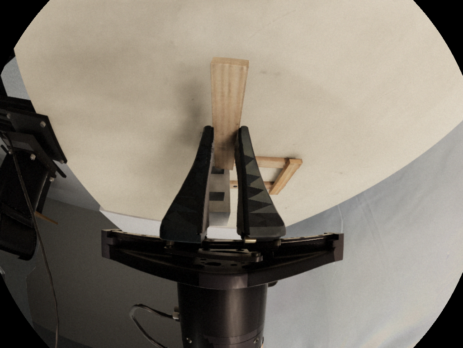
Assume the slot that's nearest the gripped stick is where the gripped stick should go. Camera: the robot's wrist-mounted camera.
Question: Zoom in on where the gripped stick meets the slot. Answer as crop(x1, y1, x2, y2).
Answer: crop(180, 100, 280, 200)
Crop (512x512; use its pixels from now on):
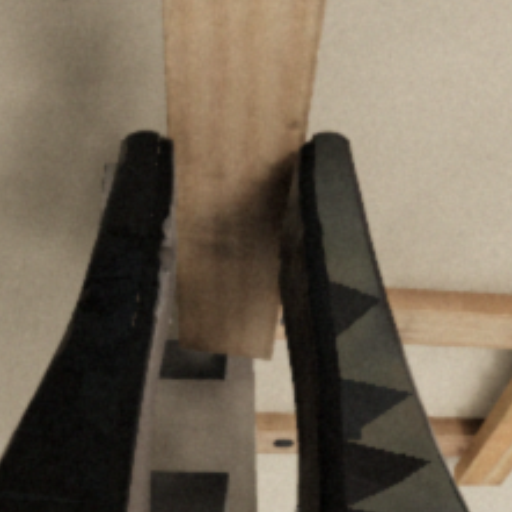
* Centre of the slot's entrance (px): [178, 359]
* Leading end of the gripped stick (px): [227, 338]
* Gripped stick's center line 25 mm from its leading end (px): [231, 270]
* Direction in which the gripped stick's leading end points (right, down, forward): [-0.06, 0.41, 0.91]
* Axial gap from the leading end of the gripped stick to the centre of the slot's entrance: 3.4 mm

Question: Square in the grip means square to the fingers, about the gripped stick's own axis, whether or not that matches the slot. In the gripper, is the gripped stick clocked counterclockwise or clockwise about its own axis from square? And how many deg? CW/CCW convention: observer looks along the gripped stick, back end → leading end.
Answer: 6° clockwise

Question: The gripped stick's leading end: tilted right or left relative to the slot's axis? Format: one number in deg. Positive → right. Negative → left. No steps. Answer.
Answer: 1

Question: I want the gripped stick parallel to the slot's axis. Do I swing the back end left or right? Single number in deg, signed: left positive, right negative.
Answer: -1

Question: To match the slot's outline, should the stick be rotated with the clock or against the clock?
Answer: against

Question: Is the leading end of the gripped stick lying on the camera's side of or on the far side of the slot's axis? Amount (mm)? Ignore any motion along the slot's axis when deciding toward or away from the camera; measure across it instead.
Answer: 3.1 mm to the far side

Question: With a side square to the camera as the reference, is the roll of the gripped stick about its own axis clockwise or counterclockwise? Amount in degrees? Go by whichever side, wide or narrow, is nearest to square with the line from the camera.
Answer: 5° clockwise

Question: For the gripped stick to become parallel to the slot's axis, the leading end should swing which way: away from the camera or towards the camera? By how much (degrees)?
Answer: 6° towards

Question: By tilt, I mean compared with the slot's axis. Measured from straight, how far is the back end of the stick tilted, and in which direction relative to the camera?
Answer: 6°, toward the camera

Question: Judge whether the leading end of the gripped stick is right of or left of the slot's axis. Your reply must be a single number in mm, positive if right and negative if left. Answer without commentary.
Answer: 9.1

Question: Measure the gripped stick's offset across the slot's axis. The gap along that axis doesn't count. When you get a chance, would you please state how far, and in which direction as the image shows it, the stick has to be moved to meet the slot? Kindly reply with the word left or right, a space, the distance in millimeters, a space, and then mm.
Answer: left 9.1 mm
